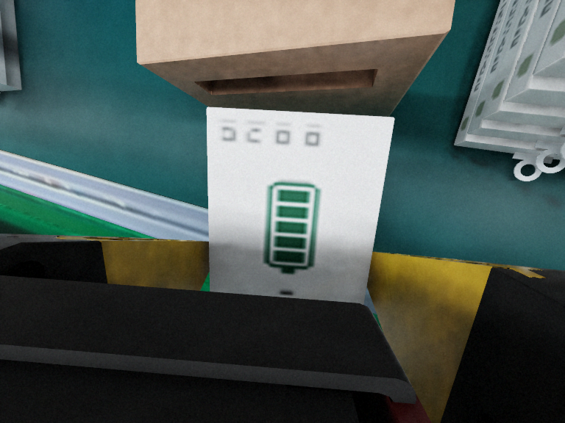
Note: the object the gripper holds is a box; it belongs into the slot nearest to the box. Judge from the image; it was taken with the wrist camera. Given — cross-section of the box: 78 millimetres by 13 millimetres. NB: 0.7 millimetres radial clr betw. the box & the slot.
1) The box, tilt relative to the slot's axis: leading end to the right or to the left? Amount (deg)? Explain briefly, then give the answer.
Leading end at (299, 115)
50 mm back along its center line: (291, 223)
If it were straight, that would be at (290, 226)
The difference has a component of 0.6 px to the right
At about 2.07 px/mm, that's 0.6 / 2.07 = 0.3 mm
Its back end leans asin(0.3 / 50) = 0° that way
Answer: 0 degrees
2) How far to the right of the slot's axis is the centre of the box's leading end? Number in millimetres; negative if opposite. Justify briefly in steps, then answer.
Leading end at (299, 115), slot at (280, 84)
Gap along the axis ≈ 13.8 mm
Pushed straight in, it lands at (301, 81)
Its miss has a component of 21.3 px to the right
Scale that way ≈ 2.27 px/mm
Offset = 21.3 / 2.27 = 9.4 mm
Answer: 9.4
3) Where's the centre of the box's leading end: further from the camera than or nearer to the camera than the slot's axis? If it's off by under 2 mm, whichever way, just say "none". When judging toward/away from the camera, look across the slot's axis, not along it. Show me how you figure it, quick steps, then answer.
Leading end at (299, 115), slot at (280, 84)
Gap along the axis ≈ 13.8 mm
Pushed straight in, it lands at (301, 81)
Its miss has a component of 3.9 px nearer to the camera
Scale that way ≈ 1.1 px/mm
Offset = 3.9 / 1.1 = 3.5 mm
Answer: Nearer
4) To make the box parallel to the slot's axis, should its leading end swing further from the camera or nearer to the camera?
Further
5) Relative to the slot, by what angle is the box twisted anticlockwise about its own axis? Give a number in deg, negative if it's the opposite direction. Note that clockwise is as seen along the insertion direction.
-13
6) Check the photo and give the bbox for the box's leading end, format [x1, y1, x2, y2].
[205, 106, 395, 123]
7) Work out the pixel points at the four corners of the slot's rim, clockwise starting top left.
(193, 81), (378, 68), (372, 87), (211, 95)
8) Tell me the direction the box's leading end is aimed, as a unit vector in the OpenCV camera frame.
[0.06, -0.97, -0.22]
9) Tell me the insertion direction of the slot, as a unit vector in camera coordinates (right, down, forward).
[0.07, -0.99, -0.13]
